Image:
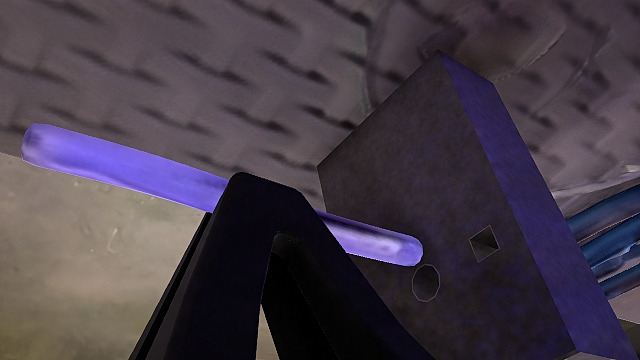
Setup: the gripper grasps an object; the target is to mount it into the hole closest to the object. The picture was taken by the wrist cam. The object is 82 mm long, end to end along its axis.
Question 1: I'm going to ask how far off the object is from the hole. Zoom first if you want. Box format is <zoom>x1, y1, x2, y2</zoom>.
<zoom>310, 180, 490, 360</zoom>
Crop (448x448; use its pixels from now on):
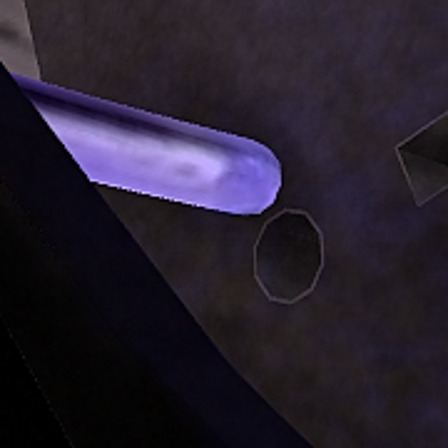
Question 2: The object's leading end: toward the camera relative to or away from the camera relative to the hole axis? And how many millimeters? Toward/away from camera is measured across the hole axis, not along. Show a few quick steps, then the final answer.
Leading end at [263, 182], hole at [287, 255]
Gap along the axis ≈ 6.1 mm
Pushed straight in, it lands at [308, 196]
Its miss has a component of 4.8 px toward the camera
Scale that way ≈ 8.14 px/mm
Offset = 4.8 / 8.14 = 0.6 mm
Answer: toward, 0.6 mm
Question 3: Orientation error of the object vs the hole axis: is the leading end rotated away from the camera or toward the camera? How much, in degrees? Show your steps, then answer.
If it were straight, the object would be seen about 44° from end-on
It's seen about 48° from end-on
Its rear end leans 48 - 44 = 4° away from the camera, so its leading end points toward the camera
Answer: toward, 4 degrees
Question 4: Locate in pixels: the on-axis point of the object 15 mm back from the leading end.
[135, 145]
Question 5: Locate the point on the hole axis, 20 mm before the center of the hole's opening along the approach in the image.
[129, 212]
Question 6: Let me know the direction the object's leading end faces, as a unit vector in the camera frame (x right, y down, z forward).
[0.81, 0.27, 0.51]
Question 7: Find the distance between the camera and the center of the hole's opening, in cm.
13.8 cm
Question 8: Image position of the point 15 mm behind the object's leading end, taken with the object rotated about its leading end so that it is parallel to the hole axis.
[142, 145]
